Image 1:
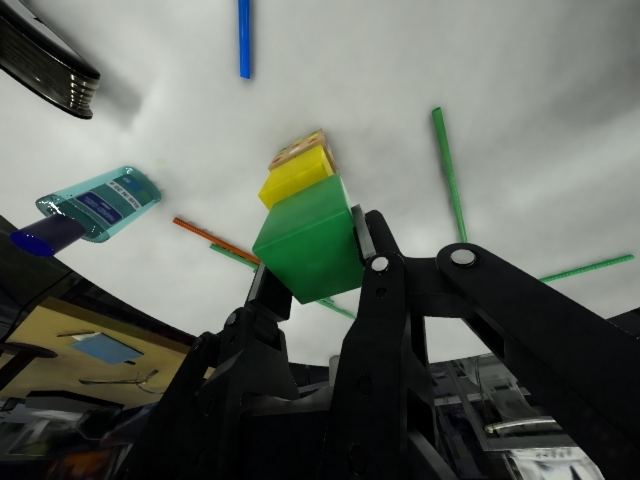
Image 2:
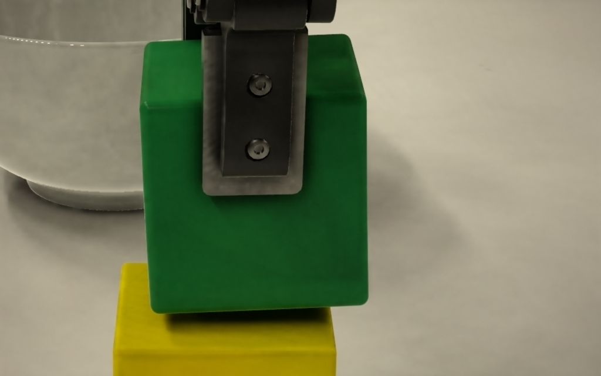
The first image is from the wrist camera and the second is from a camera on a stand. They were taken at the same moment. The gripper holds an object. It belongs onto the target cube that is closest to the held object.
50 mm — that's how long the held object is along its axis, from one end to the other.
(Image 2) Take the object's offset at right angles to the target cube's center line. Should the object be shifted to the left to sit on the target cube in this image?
Yes
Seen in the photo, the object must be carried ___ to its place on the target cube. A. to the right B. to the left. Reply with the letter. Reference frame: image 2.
B
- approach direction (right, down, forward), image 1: [-0.01, -0.63, 0.78]
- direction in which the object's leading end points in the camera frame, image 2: [0.03, 0.94, 0.35]
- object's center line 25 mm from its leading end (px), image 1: (319, 238)
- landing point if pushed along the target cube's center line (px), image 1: (319, 214)
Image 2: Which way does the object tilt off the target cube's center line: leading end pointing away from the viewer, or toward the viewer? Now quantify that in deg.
0°
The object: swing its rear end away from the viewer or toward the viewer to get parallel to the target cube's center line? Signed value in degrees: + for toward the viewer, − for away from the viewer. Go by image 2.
0
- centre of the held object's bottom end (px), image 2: (257, 270)
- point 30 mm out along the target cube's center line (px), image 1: (303, 235)
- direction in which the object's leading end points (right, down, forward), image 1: [0.00, -0.59, 0.81]
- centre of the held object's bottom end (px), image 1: (320, 217)
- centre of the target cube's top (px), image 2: (224, 303)
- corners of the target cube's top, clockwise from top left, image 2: (120, 260), (325, 261), (337, 349), (111, 349)
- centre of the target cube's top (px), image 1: (305, 209)
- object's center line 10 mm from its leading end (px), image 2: (255, 231)
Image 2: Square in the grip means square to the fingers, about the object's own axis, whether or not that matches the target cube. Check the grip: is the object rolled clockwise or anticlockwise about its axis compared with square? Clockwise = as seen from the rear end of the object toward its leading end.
clockwise
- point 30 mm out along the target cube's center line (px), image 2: (225, 182)
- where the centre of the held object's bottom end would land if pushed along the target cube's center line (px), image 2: (256, 289)
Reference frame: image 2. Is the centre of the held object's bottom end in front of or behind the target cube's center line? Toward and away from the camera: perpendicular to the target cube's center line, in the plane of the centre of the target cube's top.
behind
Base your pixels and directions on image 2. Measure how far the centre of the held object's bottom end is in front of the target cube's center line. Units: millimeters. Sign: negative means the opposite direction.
-8
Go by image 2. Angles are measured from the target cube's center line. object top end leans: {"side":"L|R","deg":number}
{"side":"L","deg":3}
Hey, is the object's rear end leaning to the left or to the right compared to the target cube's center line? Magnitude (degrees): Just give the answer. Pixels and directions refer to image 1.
left, 1°
